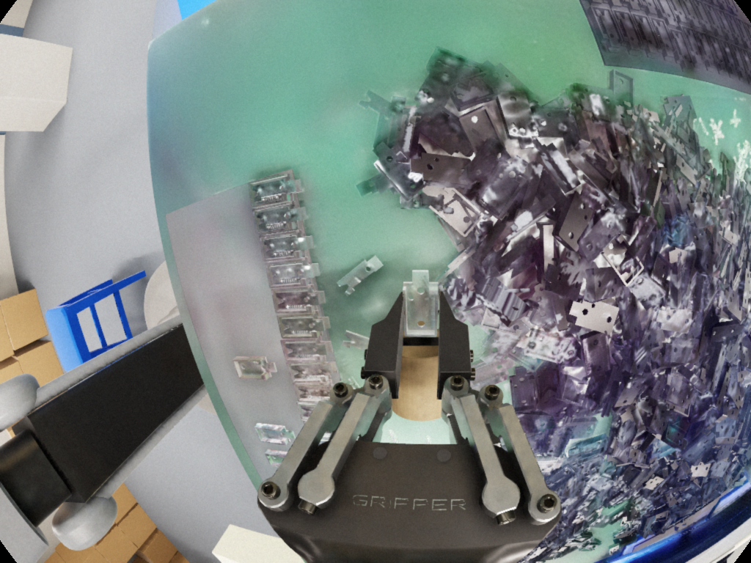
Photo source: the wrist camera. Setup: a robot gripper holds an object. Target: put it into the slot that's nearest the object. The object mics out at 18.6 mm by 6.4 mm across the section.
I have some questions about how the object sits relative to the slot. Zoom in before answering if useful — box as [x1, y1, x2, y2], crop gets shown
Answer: [380, 230, 510, 360]
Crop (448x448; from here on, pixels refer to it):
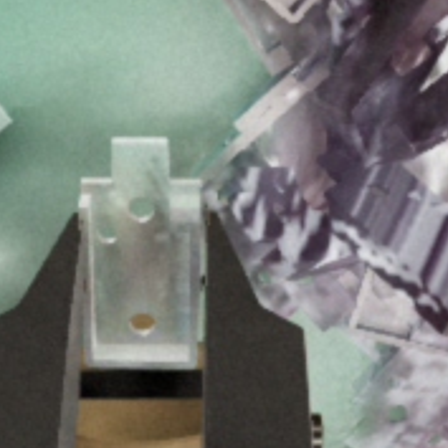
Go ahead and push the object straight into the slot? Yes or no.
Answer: No. Tilt the object's tail end 10° away from the camera, pivoting on its leading end. Then slide it straight in.
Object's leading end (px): [141, 357]
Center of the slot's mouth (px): [143, 384]
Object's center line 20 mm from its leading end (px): [140, 251]
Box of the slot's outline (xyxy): [73, 370, 211, 397]
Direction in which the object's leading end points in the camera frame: [0.08, 0.91, 0.41]
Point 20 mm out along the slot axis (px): [140, 270]
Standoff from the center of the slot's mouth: 4.5 mm
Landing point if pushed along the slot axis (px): [142, 382]
